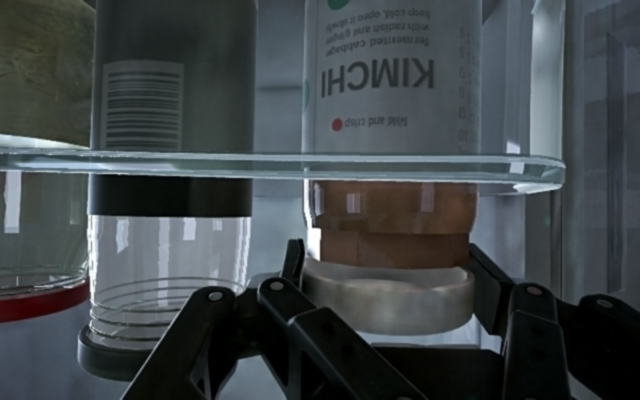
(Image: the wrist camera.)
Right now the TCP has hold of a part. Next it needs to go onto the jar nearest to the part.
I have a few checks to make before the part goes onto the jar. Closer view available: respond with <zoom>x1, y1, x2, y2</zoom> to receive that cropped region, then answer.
<zoom>280, 80, 600, 400</zoom>
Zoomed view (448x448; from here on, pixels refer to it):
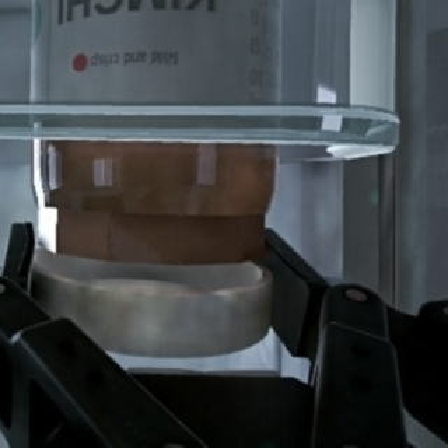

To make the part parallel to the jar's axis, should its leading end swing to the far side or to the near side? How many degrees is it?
Far side, 3°

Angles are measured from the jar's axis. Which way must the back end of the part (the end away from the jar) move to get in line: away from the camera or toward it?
Toward it

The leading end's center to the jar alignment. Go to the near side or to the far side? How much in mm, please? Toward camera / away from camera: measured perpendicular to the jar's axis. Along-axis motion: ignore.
Can't tell exactly from this view: somewhere between 6.0 mm to the near side and 8.0 mm to the far side. I'd look again from closer, or from another side.

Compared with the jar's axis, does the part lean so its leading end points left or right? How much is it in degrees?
Right, 1°

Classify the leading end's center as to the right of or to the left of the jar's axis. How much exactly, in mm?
Left, 0.9 mm
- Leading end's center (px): (143,260)
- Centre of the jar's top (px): (146,247)
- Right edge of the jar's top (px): (260,252)
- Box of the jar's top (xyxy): [40, 235, 262, 265]
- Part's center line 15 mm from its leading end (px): (141,308)
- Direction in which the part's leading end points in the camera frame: [0.03, -1.00, -0.03]
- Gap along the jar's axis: 4.2 mm
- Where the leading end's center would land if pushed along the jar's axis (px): (143,246)
